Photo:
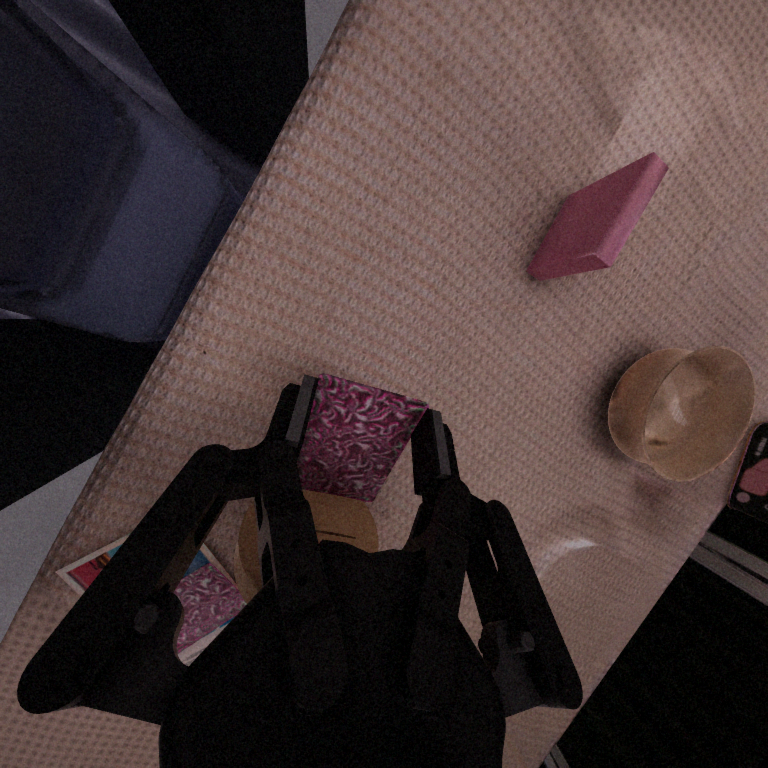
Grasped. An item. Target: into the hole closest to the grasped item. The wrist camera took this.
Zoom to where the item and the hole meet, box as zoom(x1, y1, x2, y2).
zoom(220, 380, 460, 620)
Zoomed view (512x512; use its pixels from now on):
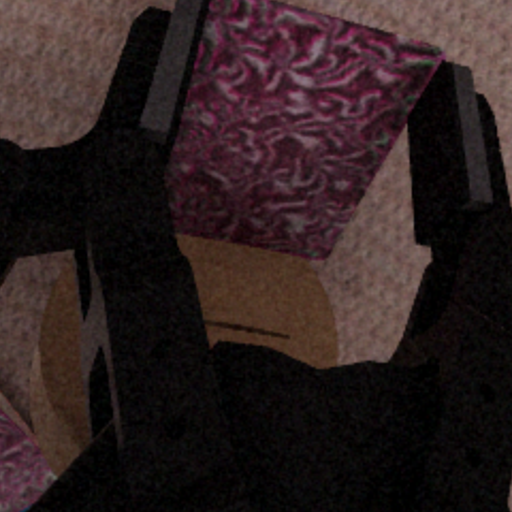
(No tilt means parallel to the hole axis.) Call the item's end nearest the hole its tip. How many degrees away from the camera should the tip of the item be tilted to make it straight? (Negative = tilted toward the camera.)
-3°
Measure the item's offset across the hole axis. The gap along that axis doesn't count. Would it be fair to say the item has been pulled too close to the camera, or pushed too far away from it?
pushed
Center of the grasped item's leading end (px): (233,243)
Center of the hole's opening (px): (201,321)
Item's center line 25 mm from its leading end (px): (258,190)
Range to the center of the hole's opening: 22.7 cm
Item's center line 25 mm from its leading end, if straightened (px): (258,186)
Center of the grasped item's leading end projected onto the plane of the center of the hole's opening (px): (205,308)
